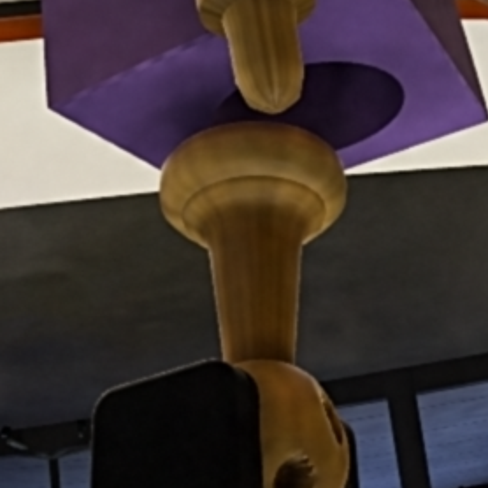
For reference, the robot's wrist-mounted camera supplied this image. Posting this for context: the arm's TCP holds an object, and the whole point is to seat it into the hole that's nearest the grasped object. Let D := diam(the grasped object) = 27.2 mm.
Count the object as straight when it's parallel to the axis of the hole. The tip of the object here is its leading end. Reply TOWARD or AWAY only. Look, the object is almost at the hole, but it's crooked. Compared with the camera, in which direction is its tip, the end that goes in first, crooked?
AWAY
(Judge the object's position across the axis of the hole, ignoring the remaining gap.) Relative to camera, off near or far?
Near
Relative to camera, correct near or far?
Far
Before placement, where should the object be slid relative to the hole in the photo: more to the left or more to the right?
It should be slid more to the right.
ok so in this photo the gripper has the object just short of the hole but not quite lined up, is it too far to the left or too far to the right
too far to the left
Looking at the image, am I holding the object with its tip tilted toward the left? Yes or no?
No
